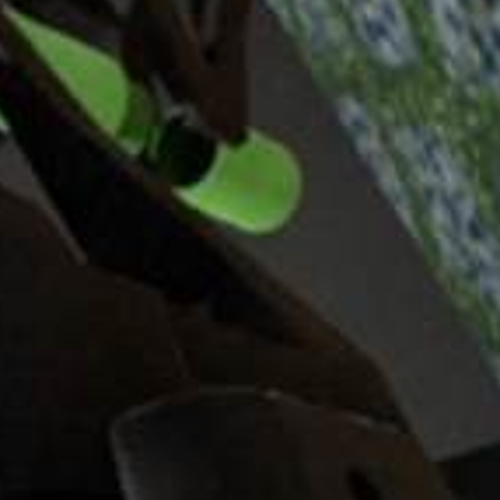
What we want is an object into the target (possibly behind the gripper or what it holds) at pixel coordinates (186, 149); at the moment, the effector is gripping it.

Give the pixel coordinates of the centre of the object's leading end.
(124, 121)
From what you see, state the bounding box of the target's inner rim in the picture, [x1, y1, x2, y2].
[155, 109, 219, 189]
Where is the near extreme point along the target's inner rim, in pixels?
(214, 163)
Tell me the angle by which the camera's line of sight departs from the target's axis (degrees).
44°
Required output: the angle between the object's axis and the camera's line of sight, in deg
45°
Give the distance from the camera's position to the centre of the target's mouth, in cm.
18.8 cm
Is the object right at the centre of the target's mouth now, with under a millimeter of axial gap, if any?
no
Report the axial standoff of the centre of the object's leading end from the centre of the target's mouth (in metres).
0.0171 m
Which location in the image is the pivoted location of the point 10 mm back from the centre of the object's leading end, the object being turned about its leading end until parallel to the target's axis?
(87, 102)
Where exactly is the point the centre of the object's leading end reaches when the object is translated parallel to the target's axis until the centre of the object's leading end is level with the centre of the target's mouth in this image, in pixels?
(184, 150)
